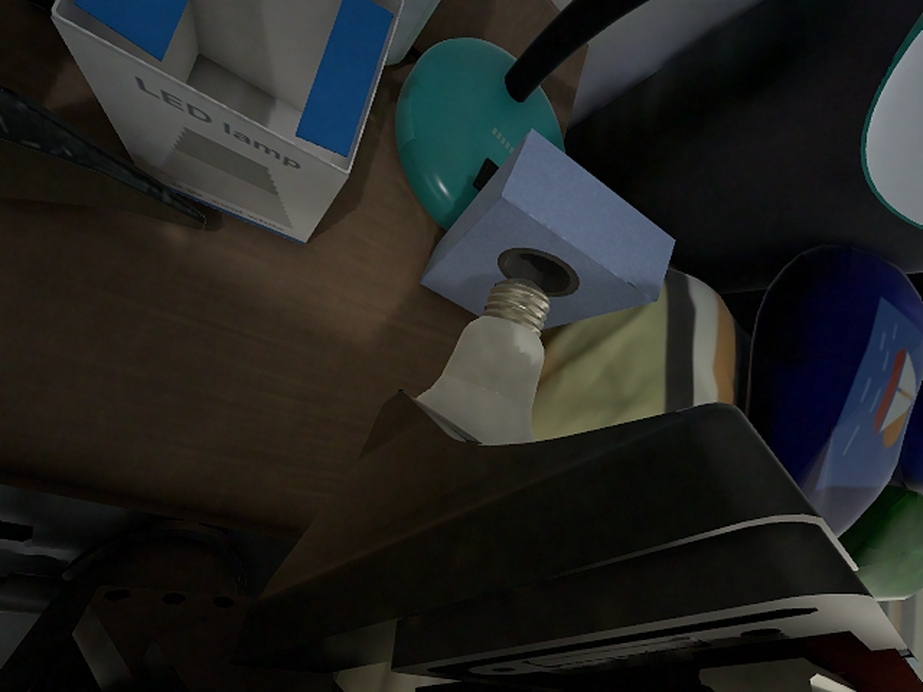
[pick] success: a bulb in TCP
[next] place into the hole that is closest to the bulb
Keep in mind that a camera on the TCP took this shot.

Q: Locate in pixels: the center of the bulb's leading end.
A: (526, 282)
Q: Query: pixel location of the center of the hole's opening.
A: (536, 274)
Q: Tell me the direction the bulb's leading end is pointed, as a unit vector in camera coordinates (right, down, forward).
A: [0.36, -0.92, 0.14]
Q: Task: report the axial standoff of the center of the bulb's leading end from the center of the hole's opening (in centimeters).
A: 0.97 cm
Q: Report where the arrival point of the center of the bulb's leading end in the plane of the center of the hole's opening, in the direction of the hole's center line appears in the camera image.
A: (534, 263)
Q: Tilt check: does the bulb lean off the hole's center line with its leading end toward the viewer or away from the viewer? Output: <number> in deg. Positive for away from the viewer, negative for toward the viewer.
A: -6
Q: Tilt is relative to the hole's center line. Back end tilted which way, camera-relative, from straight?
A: Away from the camera.
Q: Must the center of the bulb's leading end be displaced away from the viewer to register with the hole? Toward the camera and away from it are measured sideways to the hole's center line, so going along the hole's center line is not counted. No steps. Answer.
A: yes
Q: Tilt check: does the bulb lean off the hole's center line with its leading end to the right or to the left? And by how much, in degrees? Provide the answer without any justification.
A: left, 2°
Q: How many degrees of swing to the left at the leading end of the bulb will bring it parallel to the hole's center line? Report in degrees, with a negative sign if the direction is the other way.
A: -2
